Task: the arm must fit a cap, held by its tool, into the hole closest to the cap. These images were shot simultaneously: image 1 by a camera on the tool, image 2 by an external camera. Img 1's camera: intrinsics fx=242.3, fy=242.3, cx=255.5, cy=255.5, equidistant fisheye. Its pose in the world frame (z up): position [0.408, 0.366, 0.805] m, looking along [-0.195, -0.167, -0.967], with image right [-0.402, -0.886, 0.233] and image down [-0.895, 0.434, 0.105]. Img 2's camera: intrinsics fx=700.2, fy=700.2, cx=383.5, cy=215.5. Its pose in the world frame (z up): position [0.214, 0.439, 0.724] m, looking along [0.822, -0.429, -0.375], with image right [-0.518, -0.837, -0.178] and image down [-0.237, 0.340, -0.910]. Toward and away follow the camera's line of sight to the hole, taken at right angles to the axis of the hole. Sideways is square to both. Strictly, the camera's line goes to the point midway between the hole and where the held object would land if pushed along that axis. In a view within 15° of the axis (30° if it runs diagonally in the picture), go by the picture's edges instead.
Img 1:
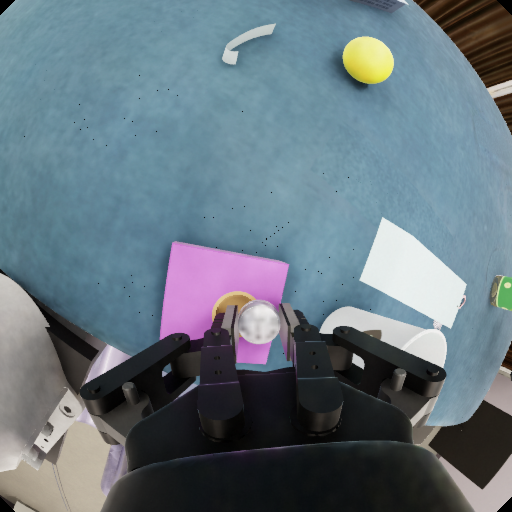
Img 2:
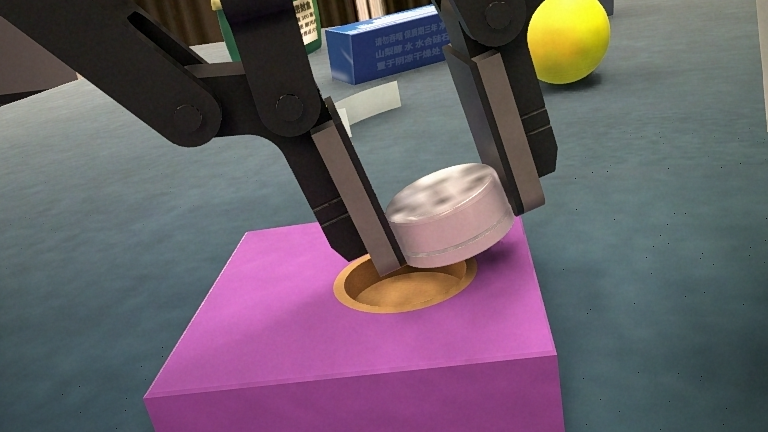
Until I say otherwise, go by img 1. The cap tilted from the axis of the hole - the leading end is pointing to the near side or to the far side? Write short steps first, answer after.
Leading end at (258, 319)
10 mm back along its center line: (259, 324)
If it were straight, that would be at (262, 324)
The difference has a component of 1.8 px to the near side
At about 1.4 px/mm, that's 1.8 / 1.4 = 1.3 mm
Its tail end leans asin(1.3 / 10) = 7° that way, so its leading end points to the far side
Final answer: far side
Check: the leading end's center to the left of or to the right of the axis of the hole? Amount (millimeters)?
right, 11.4 mm
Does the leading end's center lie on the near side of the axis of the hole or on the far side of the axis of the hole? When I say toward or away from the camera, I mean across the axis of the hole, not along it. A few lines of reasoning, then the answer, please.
Img 1: leading end at (258, 319), hole at (236, 315)
Img 2: leading end at (457, 235), hole at (404, 274)
Let g be the gap along the axis, d the offset away from img 1's camera, and s the offset to the right in img 1
s ≈ 11.4 mm
In img 1 it looks 8.8 mm out along the axis: 0.37 g + 0.92 d - 0.08 s = 8.8
In img 2 it looks 6.7 mm out along the axis: 0.89 g - 0.39 d + 0.24 s = 6.7
Solving: g = 7.7 mm, d = 7.5 mm
Final answer: far side
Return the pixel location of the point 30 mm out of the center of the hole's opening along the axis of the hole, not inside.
(245, 332)
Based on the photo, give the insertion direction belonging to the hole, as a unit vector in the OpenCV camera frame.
[-0.23, -0.11, 0.97]
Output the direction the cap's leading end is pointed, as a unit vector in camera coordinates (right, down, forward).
[-0.02, -0.07, 1.00]
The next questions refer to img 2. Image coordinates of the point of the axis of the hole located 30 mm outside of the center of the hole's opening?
(381, 154)
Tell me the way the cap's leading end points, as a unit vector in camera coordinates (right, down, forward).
[0.38, 0.86, 0.34]
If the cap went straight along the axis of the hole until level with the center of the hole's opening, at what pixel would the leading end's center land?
(461, 264)
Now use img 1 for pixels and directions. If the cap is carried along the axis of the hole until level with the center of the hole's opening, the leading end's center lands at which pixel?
(256, 315)
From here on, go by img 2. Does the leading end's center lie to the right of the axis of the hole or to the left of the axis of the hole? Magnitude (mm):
right, 13.6 mm
